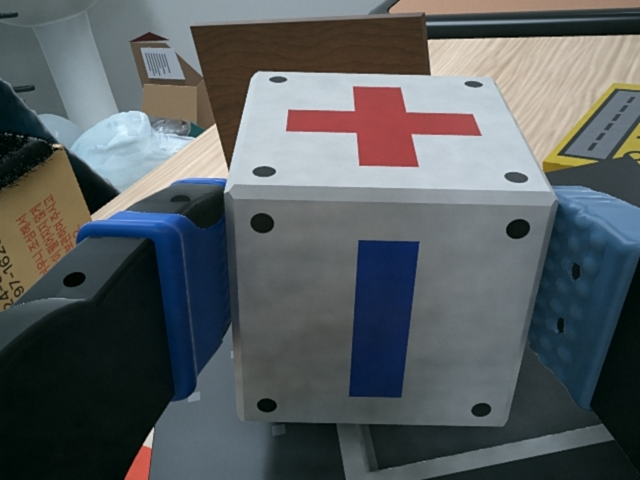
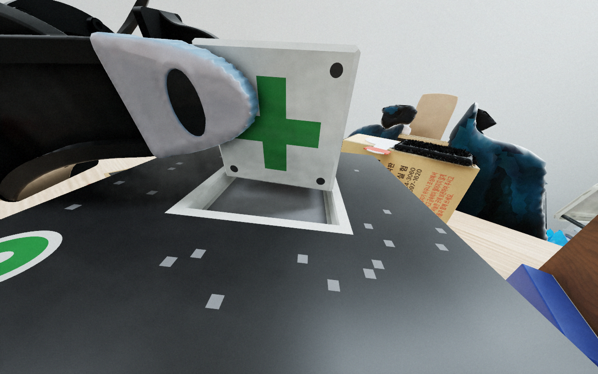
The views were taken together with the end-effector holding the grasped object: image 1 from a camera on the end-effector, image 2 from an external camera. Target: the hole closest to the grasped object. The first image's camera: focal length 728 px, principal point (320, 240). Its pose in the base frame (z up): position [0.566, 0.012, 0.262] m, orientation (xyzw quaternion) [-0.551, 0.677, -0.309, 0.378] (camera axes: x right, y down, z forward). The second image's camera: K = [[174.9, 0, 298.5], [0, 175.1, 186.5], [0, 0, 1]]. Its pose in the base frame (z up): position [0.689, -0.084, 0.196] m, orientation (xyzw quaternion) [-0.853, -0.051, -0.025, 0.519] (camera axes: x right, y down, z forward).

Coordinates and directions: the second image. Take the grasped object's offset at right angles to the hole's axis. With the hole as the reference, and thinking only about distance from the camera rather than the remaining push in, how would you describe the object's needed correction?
Closer to the camera
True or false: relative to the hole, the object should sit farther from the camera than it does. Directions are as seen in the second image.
False
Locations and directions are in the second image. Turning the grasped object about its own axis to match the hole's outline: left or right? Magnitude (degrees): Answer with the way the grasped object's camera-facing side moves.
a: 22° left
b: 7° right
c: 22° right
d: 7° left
b
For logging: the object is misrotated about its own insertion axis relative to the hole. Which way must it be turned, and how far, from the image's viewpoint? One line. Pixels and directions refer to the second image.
counterclockwise 7 degrees
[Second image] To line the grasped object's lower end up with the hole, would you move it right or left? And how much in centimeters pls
0.61 cm left
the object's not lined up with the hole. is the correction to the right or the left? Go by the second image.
to the left
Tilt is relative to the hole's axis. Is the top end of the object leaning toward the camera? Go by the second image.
Yes
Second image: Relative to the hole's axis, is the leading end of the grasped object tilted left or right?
right
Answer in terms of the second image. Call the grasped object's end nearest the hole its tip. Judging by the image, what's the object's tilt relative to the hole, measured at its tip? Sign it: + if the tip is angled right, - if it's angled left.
4°
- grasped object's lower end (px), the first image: (366, 339)
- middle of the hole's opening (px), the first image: (468, 350)
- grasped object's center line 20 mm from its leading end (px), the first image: (372, 259)
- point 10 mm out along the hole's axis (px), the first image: (464, 311)
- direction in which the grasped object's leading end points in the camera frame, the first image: [-0.02, 0.84, 0.55]
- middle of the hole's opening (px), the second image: (275, 182)
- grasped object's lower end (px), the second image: (289, 158)
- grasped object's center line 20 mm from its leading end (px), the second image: (289, 121)
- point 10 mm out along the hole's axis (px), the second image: (276, 161)
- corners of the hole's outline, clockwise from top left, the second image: (185, 207), (240, 158), (326, 168), (338, 224)
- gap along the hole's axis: 0.50 cm
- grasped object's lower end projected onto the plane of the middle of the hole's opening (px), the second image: (288, 167)
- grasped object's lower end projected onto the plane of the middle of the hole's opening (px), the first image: (369, 358)
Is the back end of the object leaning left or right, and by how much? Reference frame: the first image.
Right, 11°
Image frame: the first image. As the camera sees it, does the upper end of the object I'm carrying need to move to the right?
No
